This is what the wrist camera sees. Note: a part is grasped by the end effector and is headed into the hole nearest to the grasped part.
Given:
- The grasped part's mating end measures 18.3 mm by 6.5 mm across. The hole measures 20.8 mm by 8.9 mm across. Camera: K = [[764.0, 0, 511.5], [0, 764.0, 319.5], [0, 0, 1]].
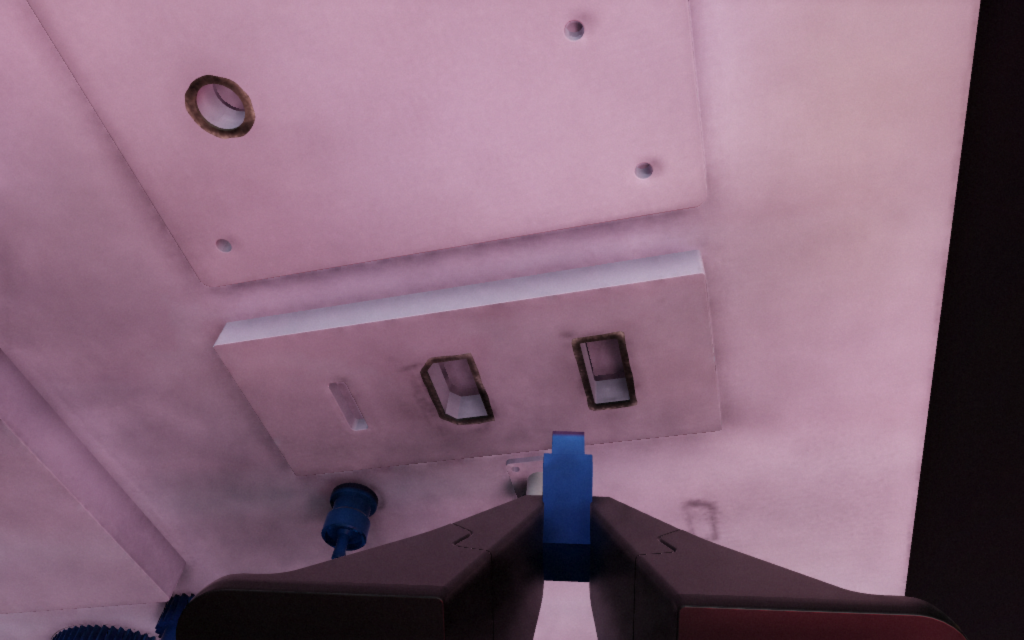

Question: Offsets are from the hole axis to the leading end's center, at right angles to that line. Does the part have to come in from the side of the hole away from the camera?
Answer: Yes
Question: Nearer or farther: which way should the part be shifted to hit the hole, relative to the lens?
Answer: Nearer
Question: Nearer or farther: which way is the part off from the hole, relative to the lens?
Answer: Farther
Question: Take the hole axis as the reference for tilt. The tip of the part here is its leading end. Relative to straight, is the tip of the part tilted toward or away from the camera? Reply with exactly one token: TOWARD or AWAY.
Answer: AWAY
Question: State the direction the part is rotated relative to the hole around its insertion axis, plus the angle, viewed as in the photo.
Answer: clockwise, 11°
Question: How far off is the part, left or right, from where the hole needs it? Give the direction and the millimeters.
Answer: 8.5 mm left
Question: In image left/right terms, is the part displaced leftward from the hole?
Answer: Yes
